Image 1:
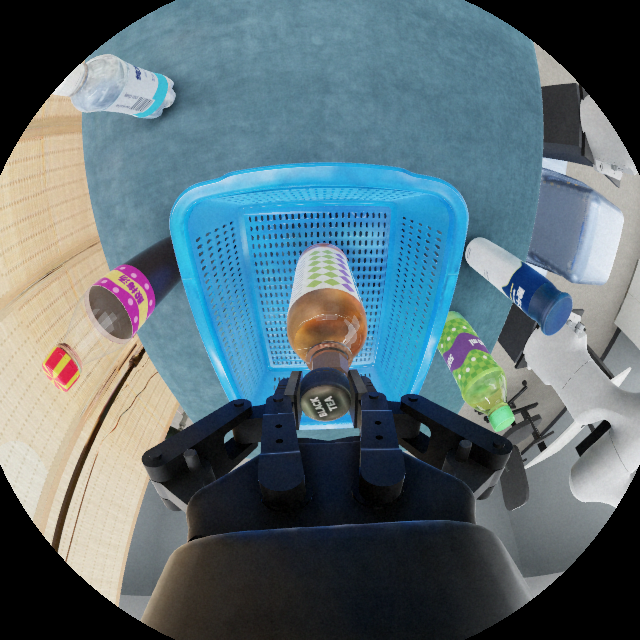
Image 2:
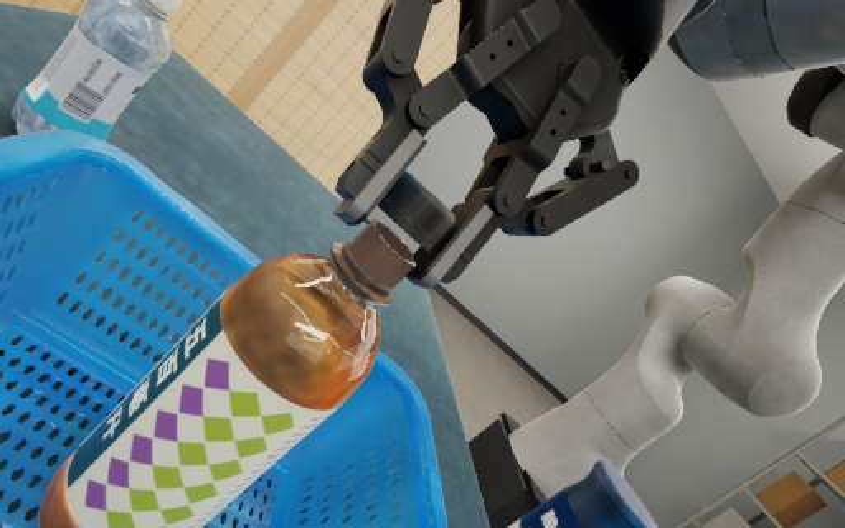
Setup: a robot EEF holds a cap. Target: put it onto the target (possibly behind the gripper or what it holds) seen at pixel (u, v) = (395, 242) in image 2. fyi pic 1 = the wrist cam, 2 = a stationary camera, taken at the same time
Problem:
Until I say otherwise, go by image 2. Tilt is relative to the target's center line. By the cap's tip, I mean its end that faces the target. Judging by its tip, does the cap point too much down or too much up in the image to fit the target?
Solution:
down
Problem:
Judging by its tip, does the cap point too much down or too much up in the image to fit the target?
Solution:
down
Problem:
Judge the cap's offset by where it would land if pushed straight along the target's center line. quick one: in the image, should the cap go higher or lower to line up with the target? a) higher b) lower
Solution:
b
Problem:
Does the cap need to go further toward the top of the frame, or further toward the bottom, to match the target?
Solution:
Further toward the bottom
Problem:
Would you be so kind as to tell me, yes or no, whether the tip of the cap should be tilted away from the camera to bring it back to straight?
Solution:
Yes
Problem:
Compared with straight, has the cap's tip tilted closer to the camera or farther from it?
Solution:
Closer to the camera.
